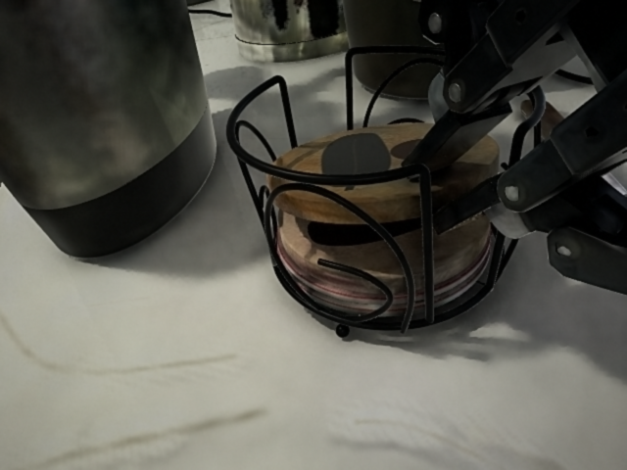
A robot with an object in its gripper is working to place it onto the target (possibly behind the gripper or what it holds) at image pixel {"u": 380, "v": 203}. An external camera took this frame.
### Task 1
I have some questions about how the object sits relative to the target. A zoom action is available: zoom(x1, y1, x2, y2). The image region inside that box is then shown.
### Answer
zoom(120, 0, 510, 390)
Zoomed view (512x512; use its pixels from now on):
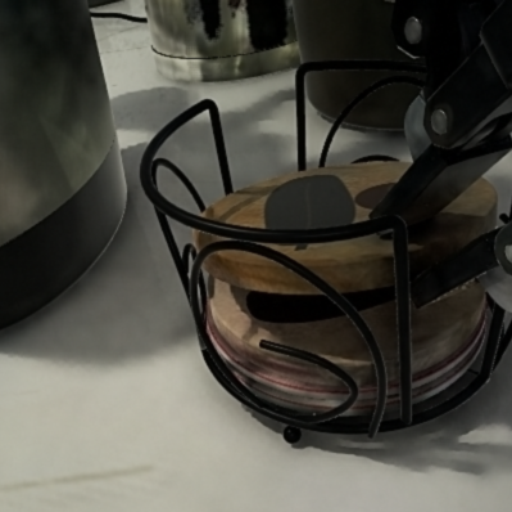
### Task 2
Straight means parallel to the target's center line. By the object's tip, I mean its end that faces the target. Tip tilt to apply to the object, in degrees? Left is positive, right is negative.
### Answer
+3°
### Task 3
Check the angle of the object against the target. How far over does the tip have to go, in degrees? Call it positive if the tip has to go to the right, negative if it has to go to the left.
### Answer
-3°
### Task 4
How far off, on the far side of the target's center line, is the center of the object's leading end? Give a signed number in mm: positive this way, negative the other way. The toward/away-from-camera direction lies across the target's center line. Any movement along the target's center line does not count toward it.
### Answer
0.6
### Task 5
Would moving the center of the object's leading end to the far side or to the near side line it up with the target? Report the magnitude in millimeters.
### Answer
Near side, 0.6 mm
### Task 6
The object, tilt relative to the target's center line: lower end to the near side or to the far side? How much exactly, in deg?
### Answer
Near side, 11°
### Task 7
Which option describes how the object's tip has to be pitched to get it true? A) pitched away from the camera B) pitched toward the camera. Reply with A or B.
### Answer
A
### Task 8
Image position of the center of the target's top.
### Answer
x=341, y=267
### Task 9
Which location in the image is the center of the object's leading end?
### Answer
x=340, y=228
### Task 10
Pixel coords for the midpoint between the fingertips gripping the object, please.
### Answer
x=419, y=251
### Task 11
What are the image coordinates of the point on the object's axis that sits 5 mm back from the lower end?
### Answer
x=339, y=215
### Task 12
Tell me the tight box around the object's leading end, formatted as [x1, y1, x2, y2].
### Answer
[198, 184, 496, 296]
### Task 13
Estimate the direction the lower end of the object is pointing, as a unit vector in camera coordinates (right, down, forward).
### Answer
[0.16, 0.88, 0.45]
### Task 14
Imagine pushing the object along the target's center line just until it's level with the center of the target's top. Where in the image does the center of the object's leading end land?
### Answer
x=341, y=266
